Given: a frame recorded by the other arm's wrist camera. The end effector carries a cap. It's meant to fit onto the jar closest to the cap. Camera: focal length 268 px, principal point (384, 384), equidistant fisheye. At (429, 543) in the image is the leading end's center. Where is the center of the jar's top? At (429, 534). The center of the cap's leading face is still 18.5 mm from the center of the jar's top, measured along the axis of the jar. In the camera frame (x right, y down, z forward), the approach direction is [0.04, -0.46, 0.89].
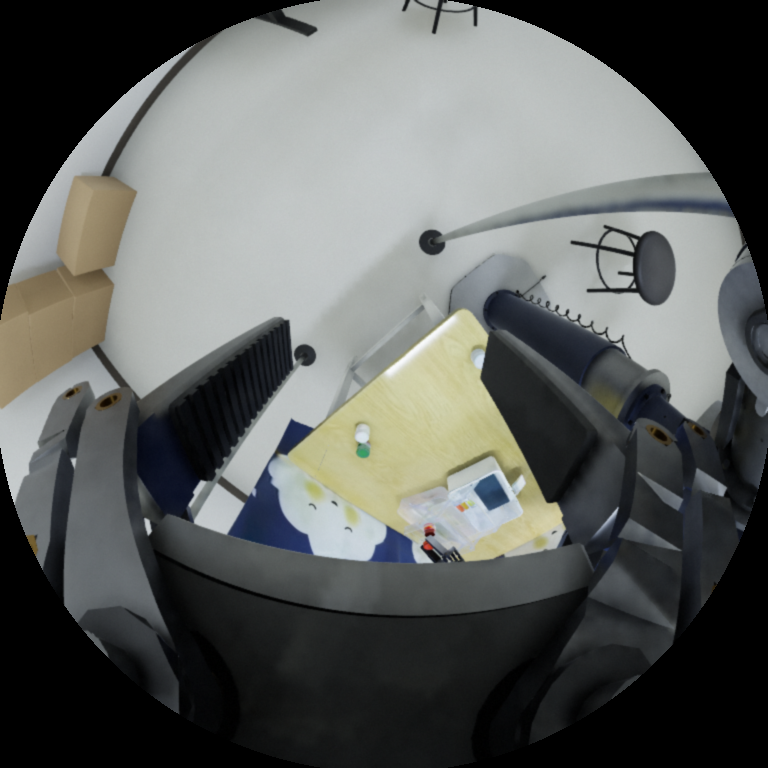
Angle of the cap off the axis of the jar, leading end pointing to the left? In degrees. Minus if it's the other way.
1
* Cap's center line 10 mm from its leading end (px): (429, 546)
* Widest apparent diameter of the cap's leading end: 13 px
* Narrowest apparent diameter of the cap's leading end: 6 px
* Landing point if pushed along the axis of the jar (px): (428, 537)
